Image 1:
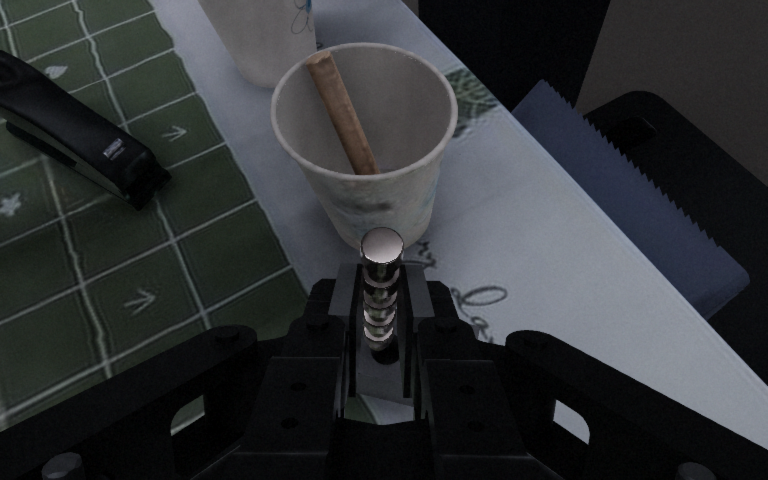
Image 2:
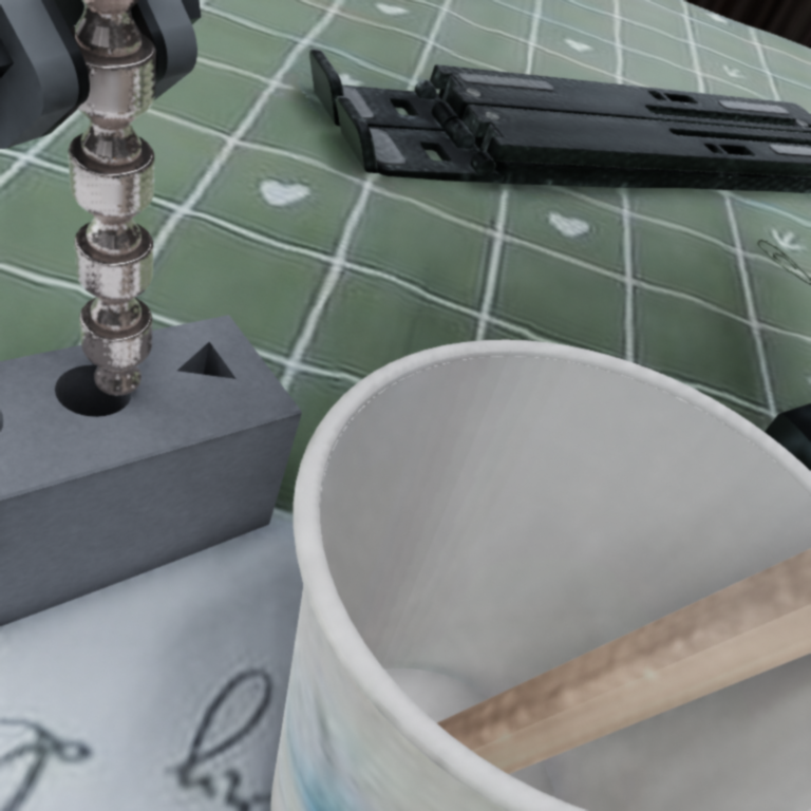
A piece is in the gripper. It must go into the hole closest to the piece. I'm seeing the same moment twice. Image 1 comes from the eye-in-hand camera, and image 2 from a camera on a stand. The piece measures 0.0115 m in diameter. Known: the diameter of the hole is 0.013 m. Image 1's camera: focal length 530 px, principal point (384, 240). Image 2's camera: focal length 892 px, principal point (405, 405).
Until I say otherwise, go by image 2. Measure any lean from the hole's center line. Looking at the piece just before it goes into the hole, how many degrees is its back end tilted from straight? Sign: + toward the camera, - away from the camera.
+3°
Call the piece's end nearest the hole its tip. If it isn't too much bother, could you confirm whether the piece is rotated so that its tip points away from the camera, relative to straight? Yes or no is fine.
Yes
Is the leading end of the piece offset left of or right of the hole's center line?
Right
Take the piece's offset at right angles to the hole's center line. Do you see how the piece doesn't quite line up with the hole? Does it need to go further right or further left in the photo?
It needs to go further left.
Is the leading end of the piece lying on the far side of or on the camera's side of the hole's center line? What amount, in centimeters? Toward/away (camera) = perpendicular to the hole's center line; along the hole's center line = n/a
Far side, 0.05 cm
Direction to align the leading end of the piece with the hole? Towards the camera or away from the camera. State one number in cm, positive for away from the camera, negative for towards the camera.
-0.05
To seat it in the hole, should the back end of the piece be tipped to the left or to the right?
right
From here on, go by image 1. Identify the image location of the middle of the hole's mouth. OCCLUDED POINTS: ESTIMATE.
(386, 348)
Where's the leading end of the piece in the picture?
(378, 341)
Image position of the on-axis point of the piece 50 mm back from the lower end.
(380, 289)
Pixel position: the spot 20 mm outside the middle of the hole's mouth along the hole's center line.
(382, 331)
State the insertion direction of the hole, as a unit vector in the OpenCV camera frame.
[0.07, 0.49, 0.87]
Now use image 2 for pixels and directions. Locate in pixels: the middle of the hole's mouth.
(94, 390)
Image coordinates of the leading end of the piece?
(118, 380)
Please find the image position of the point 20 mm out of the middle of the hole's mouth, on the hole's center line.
(100, 303)
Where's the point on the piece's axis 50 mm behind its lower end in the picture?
(111, 133)
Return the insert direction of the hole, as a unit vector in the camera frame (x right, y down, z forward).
[-0.28, 0.70, 0.66]
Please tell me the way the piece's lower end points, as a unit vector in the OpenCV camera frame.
[-0.21, 0.66, 0.72]
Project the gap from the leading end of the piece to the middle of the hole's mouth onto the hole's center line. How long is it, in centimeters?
0.25 cm
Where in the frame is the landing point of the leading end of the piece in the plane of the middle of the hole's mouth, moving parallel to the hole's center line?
(117, 390)
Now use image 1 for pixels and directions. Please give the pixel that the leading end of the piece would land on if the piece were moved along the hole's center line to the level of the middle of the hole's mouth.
(378, 343)
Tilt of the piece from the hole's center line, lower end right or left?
Left
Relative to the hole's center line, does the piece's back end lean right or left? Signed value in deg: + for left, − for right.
-5
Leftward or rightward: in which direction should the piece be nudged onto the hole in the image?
Rightward
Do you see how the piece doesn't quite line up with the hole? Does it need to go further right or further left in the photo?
It needs to go further right.
